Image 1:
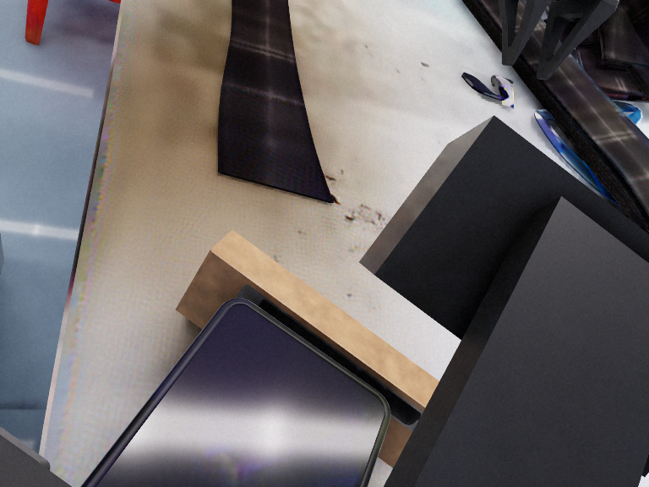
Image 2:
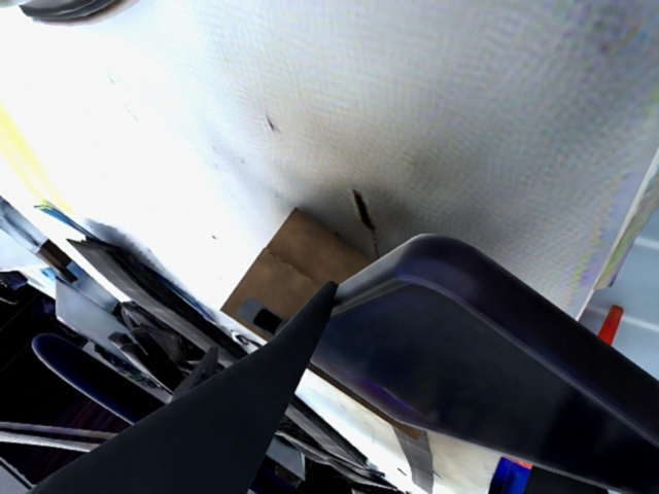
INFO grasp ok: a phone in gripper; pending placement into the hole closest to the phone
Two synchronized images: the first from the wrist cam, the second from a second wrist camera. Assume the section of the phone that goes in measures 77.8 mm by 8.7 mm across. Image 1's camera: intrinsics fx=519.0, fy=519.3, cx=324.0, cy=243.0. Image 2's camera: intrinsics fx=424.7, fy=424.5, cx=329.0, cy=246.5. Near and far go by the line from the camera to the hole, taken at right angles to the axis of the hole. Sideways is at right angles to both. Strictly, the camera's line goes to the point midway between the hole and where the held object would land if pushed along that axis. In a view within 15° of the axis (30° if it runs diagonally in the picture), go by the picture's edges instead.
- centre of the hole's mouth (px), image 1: (336, 363)
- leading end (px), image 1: (312, 350)
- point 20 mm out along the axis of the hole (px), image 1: (321, 397)
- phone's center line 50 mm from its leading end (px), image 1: (252, 463)
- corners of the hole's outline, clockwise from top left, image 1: (262, 297), (423, 415), (409, 427), (252, 312)
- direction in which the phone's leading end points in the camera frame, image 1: [0.37, -0.58, 0.73]
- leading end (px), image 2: (340, 372)
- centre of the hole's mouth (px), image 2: (321, 358)
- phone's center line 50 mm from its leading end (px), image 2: (375, 374)
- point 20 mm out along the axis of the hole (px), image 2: (327, 366)
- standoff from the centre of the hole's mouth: 2.9 mm
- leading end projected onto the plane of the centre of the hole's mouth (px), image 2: (339, 370)
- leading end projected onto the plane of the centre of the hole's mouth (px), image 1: (314, 346)

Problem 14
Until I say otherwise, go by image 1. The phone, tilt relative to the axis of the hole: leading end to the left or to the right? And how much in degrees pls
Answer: right, 1°

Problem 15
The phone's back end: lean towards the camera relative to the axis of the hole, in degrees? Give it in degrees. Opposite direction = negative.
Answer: -13

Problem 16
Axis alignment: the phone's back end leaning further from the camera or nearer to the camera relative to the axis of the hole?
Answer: further

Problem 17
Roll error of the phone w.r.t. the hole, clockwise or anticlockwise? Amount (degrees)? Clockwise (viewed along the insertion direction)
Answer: clockwise, 1°

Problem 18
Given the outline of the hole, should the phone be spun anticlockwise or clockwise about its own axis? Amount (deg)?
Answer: anticlockwise, 1°

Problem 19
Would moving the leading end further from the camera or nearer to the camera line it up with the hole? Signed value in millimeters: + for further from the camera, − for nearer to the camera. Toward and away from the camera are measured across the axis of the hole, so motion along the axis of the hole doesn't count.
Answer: 2.7

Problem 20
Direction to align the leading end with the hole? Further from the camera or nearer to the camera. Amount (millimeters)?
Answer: further, 2.7 mm

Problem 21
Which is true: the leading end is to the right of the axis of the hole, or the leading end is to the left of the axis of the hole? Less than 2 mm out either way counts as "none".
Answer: left

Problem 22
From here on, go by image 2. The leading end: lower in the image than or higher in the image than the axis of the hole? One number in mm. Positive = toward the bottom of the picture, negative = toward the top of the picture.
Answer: 6.7

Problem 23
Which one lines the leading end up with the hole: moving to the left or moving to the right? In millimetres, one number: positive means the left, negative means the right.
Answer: 9.0

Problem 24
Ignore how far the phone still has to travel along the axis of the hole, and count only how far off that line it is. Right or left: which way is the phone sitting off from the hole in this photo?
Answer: right
